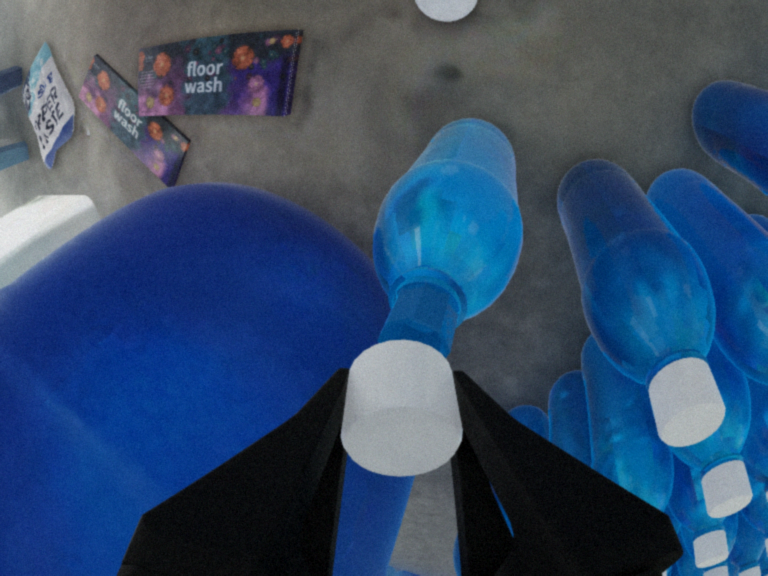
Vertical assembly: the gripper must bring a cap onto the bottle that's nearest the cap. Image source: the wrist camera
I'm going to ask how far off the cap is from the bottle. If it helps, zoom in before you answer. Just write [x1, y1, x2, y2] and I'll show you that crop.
[290, 280, 510, 500]
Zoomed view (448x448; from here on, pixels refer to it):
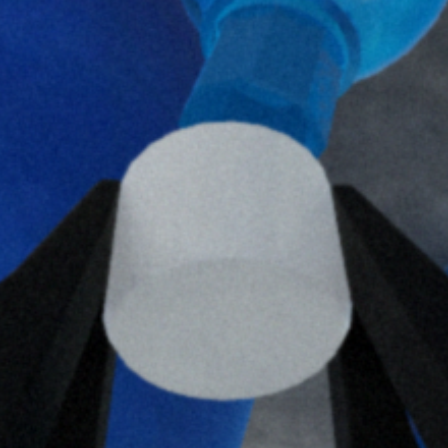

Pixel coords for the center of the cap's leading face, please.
(224, 206)

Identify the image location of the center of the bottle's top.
(251, 135)

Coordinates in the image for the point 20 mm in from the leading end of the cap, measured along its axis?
(227, 312)

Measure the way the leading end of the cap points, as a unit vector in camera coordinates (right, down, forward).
[0.02, -0.48, 0.88]

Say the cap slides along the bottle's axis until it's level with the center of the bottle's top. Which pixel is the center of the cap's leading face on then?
(256, 114)

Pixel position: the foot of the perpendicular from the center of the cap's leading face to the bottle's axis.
(219, 227)

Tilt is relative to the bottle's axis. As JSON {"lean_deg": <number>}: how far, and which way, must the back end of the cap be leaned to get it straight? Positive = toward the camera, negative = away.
{"lean_deg": -9}

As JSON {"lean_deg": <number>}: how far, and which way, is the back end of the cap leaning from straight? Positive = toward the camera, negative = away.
{"lean_deg": 9}

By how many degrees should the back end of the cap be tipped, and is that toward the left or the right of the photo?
14°, toward the left.

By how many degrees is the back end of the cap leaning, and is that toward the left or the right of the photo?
14°, toward the right.

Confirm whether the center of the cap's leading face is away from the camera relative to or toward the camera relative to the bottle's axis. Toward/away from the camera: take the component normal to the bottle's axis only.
toward

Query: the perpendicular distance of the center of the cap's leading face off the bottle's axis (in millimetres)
4.9 mm
